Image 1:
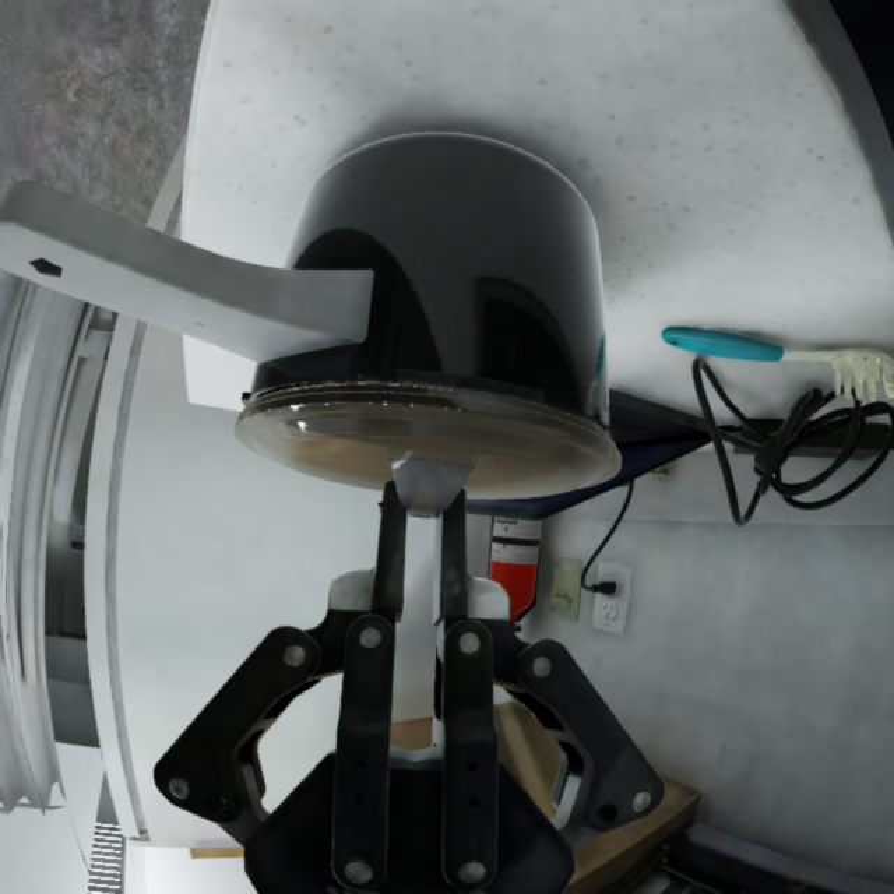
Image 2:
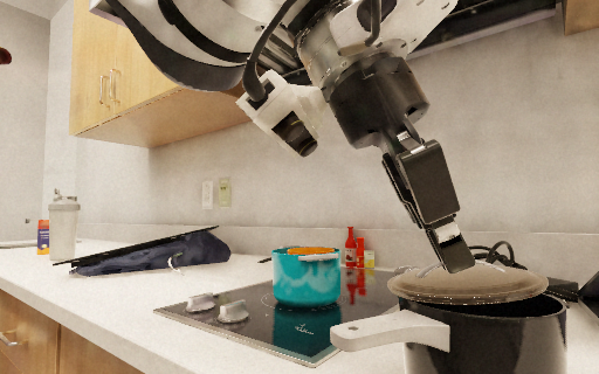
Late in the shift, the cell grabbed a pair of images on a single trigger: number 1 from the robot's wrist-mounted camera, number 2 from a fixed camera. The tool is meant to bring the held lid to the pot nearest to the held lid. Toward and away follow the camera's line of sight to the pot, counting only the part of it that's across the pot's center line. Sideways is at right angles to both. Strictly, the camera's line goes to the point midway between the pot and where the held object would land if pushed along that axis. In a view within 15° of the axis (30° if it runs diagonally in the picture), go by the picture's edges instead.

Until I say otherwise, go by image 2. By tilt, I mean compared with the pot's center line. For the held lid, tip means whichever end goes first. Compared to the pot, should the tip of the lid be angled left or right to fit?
Left.
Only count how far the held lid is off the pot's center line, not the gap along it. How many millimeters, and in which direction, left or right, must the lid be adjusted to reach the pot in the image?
8.3 mm, right
